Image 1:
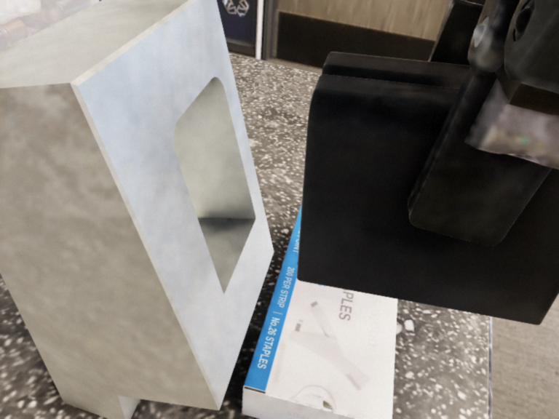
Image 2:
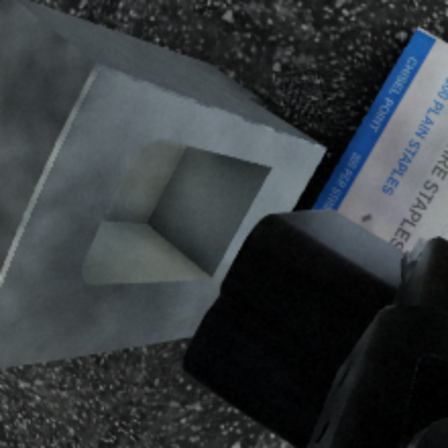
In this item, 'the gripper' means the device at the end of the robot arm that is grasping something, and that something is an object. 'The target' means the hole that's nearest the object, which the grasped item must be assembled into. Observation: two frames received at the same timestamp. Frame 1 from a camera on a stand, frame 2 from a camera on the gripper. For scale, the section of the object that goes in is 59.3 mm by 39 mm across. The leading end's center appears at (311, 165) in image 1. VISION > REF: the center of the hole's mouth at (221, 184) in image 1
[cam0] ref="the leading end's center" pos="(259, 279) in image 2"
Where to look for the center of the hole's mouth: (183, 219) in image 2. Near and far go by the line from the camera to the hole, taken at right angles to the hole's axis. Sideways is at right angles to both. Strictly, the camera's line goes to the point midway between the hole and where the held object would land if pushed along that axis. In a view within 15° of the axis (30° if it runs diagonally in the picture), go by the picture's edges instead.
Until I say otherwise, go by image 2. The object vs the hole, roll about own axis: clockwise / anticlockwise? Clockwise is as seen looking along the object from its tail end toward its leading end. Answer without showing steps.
clockwise
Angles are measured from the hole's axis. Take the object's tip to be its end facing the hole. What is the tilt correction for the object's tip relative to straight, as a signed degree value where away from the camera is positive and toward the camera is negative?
+10°
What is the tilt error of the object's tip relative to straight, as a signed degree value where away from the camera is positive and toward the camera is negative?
-10°
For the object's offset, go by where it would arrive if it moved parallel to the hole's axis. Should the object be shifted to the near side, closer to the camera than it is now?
No
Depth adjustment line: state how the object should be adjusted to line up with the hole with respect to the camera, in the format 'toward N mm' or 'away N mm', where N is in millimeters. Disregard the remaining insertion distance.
away 5.7 mm
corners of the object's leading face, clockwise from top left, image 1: (329, 45), (314, 205), (294, 280), (305, 98)
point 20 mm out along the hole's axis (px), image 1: (282, 184)
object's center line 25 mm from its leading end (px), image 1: (396, 177)
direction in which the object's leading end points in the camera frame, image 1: [-0.98, -0.15, 0.16]
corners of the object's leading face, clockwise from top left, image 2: (256, 210), (328, 206), (262, 323), (166, 376)
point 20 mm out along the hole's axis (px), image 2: (237, 263)
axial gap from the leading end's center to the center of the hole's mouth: 29.4 mm
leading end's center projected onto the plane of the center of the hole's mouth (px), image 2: (174, 212)
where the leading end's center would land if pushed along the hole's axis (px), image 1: (219, 166)
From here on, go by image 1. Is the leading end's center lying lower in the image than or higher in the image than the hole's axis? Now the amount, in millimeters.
5.6 mm higher
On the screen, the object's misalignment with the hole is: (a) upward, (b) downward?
(a) upward
